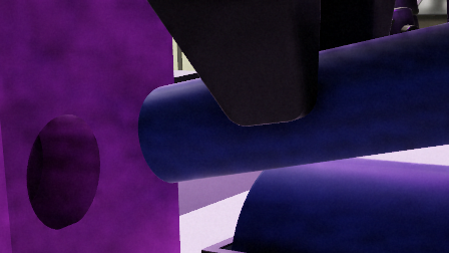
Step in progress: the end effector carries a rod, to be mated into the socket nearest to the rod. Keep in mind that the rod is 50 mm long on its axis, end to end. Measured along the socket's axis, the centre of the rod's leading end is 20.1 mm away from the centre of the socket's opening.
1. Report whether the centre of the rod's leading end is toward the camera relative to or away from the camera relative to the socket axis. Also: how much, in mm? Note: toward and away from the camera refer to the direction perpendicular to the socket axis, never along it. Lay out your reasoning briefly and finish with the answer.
Leading end at (165, 135), socket at (64, 172)
Gap along the axis ≈ 20.1 mm
Pushed straight in, it lands at (64, 127)
Its miss has a component of 4.7 px toward the camera
Scale that way ≈ 3.85 px/mm
Offset = 4.7 / 3.85 = 1.2 mm
So: 1.2 mm toward
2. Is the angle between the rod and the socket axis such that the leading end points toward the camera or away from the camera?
away
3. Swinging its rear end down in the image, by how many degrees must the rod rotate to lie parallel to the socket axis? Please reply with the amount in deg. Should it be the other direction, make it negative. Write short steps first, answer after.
Leading end at (165, 135)
30 mm back along its center line: (347, 102)
If it were straight, that would be at (351, 150)
The difference has a component of 46.6 px up in the image
At about 7.63 px/mm, that's 46.6 / 7.63 = 6.1 mm
Its rear end leans asin(6.1 / 30) = 12° that way, so its leading end points down in the image
So: 12
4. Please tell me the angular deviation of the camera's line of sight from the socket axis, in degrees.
50
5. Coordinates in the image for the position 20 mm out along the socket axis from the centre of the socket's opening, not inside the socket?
(163, 184)
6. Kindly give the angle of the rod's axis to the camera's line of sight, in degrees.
53
